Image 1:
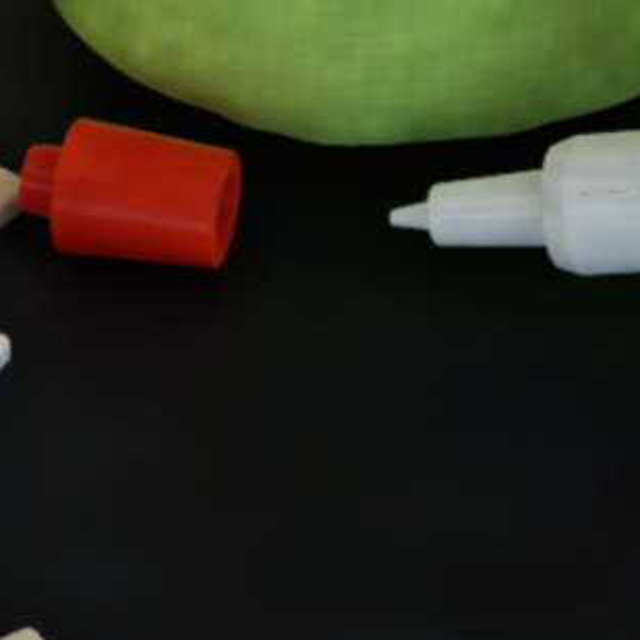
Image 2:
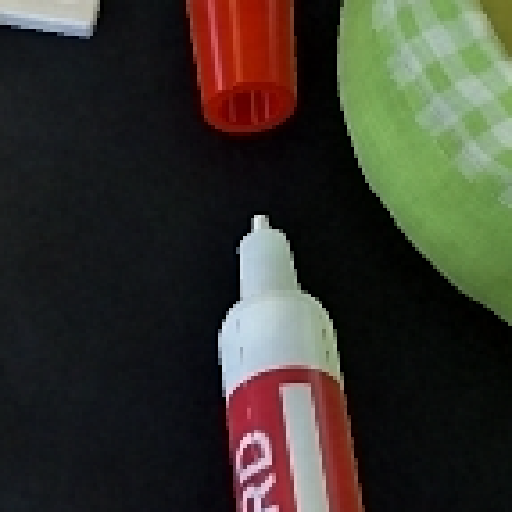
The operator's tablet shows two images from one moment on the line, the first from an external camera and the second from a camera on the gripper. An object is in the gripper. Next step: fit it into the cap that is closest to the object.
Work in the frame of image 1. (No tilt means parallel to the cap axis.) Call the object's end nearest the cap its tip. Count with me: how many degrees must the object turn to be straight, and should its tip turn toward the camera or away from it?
10.4 degrees, toward the camera.
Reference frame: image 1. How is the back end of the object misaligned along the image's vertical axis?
Tilted up
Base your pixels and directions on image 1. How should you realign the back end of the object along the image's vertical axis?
Tilt it down
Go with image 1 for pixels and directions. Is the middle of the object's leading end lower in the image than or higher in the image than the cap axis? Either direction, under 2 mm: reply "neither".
higher
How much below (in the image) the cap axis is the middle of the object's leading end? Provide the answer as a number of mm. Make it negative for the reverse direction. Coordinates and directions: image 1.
-2.4
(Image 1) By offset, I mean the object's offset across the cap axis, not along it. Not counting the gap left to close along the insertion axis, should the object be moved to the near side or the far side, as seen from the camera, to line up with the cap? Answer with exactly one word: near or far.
far
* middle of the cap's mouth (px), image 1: (226, 210)
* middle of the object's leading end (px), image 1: (391, 217)
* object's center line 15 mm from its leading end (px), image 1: (501, 210)
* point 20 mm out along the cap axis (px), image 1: (371, 233)
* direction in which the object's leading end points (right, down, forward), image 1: [-0.90, 0.04, 0.43]
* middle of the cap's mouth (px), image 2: (249, 108)
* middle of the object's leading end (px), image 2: (259, 217)
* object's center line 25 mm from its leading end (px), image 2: (275, 335)
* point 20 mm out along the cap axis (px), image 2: (259, 213)
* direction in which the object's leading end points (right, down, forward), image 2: [-0.05, -0.87, 0.49]
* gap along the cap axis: 22.7 mm
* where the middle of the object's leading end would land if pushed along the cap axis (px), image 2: (248, 97)
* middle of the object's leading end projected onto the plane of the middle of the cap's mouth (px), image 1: (225, 191)
